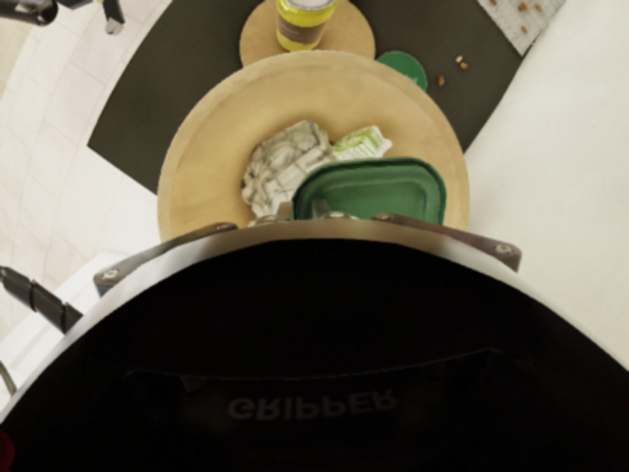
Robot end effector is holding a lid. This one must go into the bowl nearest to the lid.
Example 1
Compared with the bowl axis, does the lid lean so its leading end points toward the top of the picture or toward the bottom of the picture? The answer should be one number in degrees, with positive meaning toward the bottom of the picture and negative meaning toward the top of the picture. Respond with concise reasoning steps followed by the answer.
Leading end at [370, 232]
10 mm back along its center line: [374, 241]
If it were straight, that would be at [375, 238]
The difference has a component of 3.0 px toward the bottom of the picture
At about 1.6 px/mm, that's 3.0 / 1.6 = 1.9 mm
Its rear end leans asin(1.9 / 10) = 11° that way, so its leading end points toward the top of the picture
=> -11
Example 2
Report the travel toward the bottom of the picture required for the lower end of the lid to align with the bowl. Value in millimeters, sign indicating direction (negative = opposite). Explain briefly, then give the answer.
Leading end at [370, 232], bowl at [327, 223]
Gap along the axis ≈ 83.3 mm
Pushed straight in, it lands at [341, 201]
Its miss has a component of 22.0 px toward the top of the picture
Scale that way ≈ 1.08 px/mm
Offset = 22.0 / 1.08 = 20.4 mm
=> +20.4
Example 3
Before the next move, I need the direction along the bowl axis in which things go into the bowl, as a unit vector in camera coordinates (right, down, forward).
[-0.12, -0.35, 0.93]
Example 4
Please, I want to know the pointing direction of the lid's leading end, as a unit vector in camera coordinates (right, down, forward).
[-0.12, -0.51, 0.85]
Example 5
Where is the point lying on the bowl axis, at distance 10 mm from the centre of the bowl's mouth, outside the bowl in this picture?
[329, 227]
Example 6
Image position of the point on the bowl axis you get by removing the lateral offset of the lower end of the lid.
[349, 263]
